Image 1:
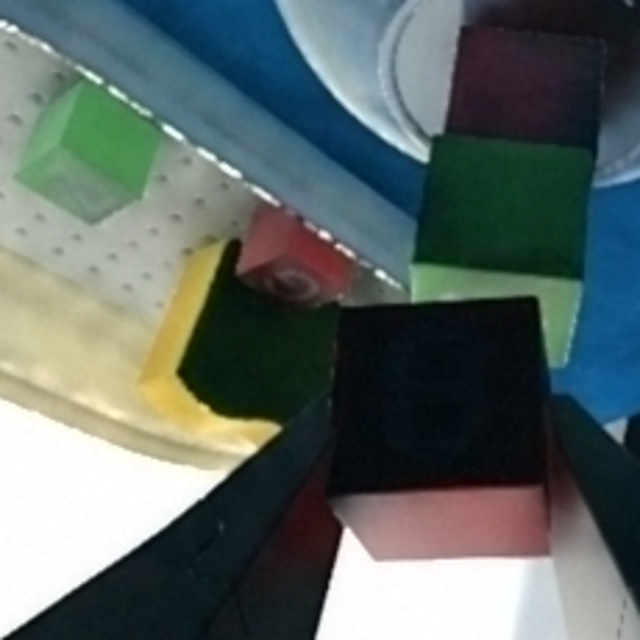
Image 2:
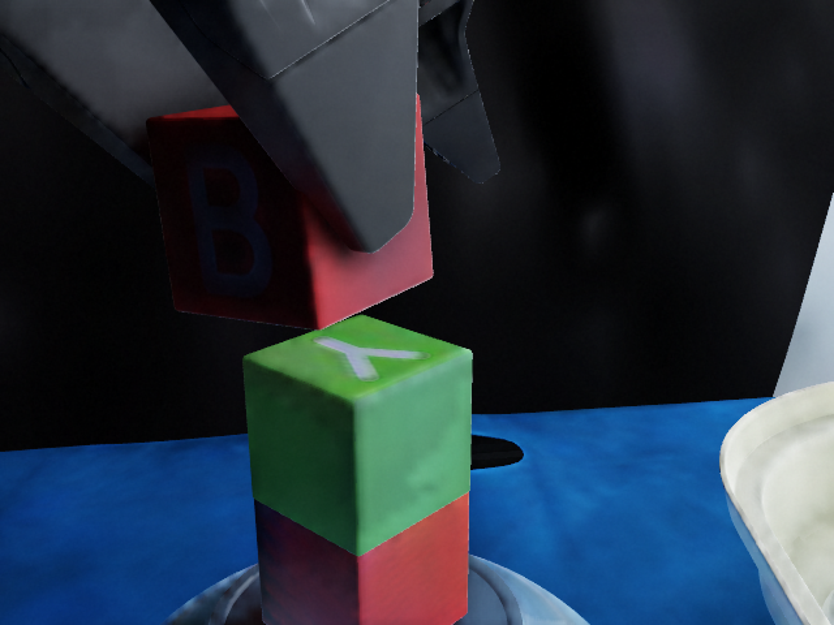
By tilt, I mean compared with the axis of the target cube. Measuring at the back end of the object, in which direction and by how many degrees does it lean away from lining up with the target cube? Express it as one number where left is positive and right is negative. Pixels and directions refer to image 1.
-5°

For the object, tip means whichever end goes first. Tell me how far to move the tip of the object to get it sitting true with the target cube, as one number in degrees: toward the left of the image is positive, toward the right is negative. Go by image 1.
-5°

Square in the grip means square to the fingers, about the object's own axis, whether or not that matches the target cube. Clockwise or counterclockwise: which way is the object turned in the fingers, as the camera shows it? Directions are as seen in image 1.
counterclockwise

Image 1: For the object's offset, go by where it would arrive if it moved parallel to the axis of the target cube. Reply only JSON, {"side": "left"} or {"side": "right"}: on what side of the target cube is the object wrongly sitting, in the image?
{"side": "left"}

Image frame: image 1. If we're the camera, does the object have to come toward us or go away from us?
away from us

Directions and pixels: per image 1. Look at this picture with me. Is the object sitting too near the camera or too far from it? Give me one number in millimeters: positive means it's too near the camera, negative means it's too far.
+15.5 mm

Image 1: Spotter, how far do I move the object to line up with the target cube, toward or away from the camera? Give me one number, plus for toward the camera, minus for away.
-15.5 mm

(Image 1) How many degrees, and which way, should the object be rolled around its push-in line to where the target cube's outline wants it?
9° clockwise.

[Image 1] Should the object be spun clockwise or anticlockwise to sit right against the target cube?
clockwise
